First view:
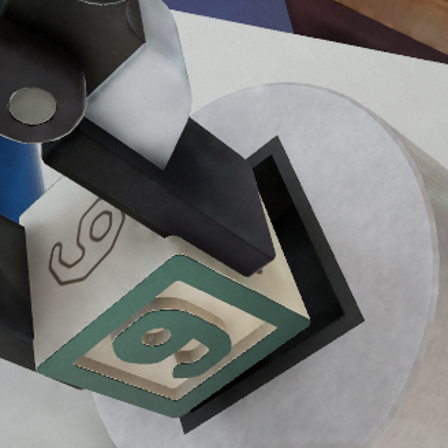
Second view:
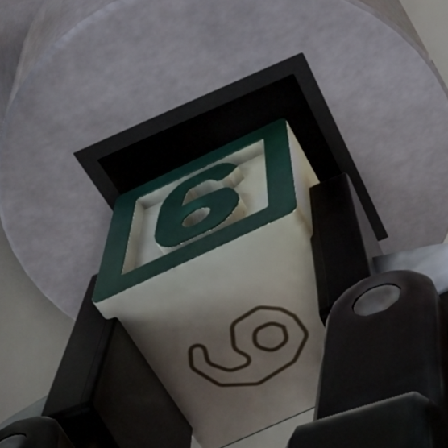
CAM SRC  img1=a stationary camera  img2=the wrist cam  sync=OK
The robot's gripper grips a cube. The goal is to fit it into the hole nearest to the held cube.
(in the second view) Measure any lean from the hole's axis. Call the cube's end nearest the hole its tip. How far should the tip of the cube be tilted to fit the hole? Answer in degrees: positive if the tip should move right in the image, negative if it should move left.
-3°
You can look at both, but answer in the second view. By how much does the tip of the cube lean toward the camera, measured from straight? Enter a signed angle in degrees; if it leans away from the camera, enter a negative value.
-7°
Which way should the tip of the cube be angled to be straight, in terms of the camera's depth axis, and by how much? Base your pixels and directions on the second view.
Toward the camera, 7°
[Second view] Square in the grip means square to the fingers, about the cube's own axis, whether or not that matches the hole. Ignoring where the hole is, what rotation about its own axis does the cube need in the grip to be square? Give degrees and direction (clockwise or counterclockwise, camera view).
2° clockwise
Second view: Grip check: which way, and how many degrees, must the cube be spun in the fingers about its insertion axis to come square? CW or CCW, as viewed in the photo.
CW 2°
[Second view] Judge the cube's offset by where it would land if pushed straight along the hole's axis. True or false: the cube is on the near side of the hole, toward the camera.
False
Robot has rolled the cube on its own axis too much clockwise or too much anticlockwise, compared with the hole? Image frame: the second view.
anticlockwise
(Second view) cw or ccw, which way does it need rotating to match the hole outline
cw
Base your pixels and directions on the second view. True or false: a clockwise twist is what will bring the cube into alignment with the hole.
True
